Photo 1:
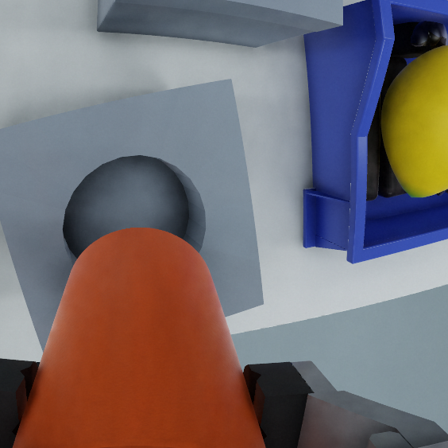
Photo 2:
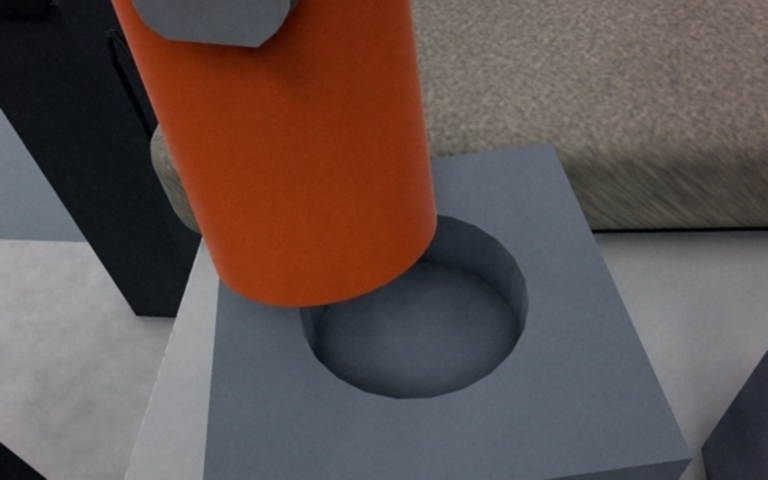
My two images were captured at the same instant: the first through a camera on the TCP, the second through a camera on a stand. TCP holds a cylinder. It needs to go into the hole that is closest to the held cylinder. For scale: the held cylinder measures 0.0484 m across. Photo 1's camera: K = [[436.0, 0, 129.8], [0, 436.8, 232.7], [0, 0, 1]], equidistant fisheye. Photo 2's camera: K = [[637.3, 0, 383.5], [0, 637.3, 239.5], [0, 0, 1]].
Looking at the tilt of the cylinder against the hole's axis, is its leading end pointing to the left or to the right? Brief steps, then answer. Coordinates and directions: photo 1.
Leading end at [140, 295]
50 mm back along its center line: [139, 396]
If it were straight, that would be at [185, 379]
The difference has a component of 44.3 px to the left
At about 4.25 px/mm, that's 44.3 / 4.25 = 10.4 mm
Its tail end leans asin(10.4 / 50) = 12° that way, so its leading end points to the right
So: right

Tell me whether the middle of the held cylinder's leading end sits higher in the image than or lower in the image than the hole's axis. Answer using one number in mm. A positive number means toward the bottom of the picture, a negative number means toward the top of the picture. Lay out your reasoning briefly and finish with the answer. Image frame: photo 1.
Leading end at [140, 295], hole at [136, 229]
Gap along the axis ≈ 18.2 mm
Pushed straight in, it lands at [129, 276]
Its miss has a component of 47.4 px toward the bottom of the picture
Scale that way ≈ 2.63 px/mm
Offset = 47.4 / 2.63 = 18.0 mm
So: 18.0

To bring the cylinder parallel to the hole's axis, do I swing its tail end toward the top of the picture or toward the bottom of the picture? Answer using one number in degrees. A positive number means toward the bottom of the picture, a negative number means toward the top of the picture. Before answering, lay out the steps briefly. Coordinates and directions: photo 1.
Leading end at [140, 295]
50 mm back along its center line: [139, 396]
If it were straight, that would be at [185, 379]
The difference has a component of 15.3 px toward the bottom of the picture
At about 3.5 px/mm, that's 15.3 / 3.5 = 4.4 mm
Its tail end leans asin(4.4 / 50) = 5° that way, so its leading end points toward the top of the picture
So: -5

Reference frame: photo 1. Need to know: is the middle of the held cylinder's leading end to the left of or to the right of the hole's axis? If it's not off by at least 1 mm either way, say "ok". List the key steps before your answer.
Leading end at [140, 295], hole at [136, 229]
Gap along the axis ≈ 18.2 mm
Pushed straight in, it lands at [129, 276]
Its miss has a component of 6.7 px to the left
Scale that way ≈ 2.71 px/mm
Offset = 6.7 / 2.71 = 2.5 mm
So: left
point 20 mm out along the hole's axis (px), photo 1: [149, 244]
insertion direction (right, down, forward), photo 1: [-0.19, -0.25, 0.95]
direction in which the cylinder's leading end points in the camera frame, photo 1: [0.02, -0.34, 0.94]
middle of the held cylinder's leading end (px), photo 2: [325, 233]
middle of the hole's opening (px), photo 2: [412, 295]
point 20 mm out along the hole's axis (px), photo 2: [407, 237]
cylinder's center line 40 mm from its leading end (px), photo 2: [280, 53]
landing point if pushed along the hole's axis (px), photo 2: [337, 284]

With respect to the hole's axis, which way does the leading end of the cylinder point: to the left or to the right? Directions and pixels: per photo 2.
right

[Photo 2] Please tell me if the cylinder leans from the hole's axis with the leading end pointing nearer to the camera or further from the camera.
nearer

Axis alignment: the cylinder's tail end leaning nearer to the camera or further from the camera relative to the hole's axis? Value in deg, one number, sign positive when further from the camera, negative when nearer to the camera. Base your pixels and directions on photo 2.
13
